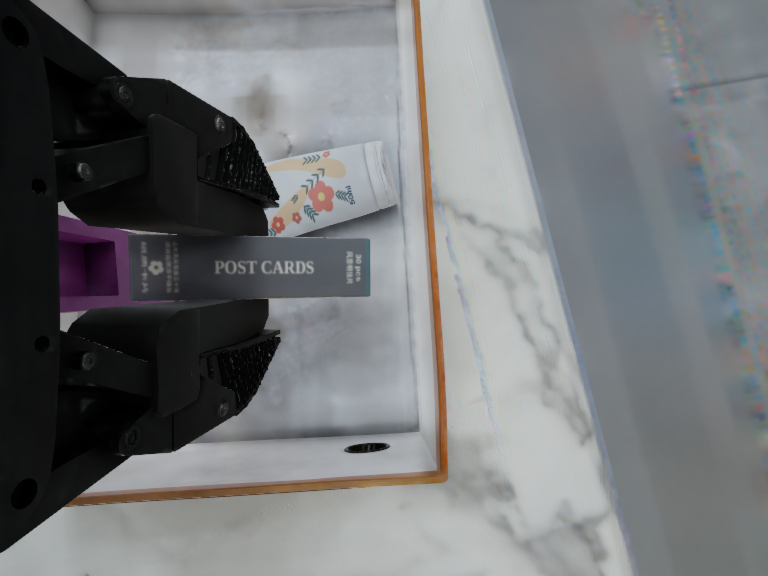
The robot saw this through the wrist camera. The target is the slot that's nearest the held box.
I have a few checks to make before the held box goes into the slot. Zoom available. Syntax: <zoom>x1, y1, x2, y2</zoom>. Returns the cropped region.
<zoom>0, 20, 460, 480</zoom>
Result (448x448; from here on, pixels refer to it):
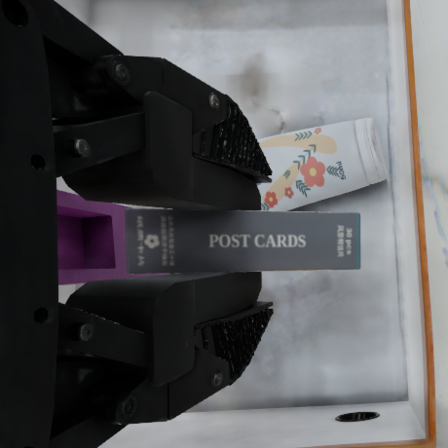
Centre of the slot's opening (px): (74, 238)
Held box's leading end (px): (138, 241)
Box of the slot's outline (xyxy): [17, 197, 115, 270]
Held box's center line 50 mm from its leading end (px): (264, 241)
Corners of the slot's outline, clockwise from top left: (17, 197), (111, 215), (115, 268), (22, 270)
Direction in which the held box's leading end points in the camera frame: [-0.95, 0.02, -0.33]
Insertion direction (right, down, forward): [-1.00, 0.08, -0.02]
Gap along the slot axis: 24.9 mm
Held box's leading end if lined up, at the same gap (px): (136, 233)
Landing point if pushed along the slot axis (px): (76, 246)
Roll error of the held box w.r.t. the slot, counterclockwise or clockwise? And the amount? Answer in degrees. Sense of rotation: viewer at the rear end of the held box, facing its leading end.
Counterclockwise, 3 deg
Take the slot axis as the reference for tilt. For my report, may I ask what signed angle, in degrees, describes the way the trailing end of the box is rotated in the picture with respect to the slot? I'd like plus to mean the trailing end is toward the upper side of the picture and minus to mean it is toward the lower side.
-5°
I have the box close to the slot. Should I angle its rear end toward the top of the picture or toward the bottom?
Top
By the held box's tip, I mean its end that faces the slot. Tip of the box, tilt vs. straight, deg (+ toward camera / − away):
17°
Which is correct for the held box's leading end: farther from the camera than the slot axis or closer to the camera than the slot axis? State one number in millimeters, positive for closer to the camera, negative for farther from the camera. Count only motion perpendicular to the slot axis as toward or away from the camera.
-0.5
